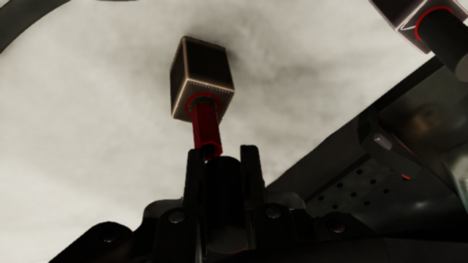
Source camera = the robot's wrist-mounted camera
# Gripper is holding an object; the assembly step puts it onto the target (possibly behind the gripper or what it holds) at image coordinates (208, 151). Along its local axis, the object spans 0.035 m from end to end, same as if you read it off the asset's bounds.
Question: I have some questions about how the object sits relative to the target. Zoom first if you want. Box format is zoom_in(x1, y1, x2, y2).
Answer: zoom_in(110, 73, 300, 263)
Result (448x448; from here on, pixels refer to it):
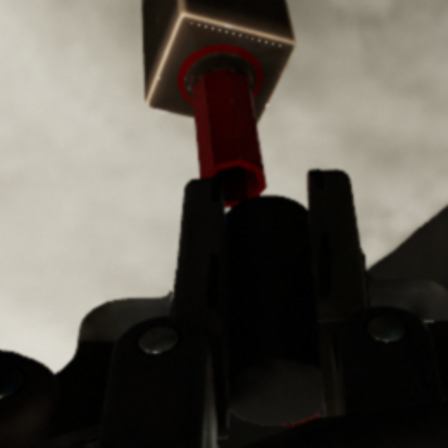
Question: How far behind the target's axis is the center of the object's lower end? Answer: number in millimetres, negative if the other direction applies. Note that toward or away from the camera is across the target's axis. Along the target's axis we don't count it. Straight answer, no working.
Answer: -3.0
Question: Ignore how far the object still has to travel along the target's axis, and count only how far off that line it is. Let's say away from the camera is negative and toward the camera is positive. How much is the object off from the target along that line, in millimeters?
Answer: +3.0 mm
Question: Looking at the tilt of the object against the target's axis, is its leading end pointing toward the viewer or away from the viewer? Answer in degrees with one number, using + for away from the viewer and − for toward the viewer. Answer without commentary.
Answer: 1.4
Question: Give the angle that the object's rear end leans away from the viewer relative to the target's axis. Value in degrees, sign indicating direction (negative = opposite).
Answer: -1.4
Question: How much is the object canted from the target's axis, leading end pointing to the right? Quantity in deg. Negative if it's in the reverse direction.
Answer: 3.3
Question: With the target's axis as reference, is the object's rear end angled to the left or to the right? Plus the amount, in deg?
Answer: 3.3 degrees left
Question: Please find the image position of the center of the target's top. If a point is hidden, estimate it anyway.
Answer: (233, 184)
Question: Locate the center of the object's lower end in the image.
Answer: (266, 228)
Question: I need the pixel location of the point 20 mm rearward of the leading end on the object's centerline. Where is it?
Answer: (273, 317)
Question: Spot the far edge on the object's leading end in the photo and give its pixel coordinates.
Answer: (270, 260)
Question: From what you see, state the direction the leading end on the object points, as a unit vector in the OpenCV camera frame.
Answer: [-0.07, -0.64, 0.76]
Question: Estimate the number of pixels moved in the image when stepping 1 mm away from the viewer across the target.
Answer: 3.8
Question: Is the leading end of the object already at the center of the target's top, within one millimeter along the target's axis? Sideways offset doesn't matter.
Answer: no
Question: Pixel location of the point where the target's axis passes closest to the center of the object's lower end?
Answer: (241, 243)
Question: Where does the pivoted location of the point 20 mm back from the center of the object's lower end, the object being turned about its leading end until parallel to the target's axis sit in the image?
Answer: (280, 318)
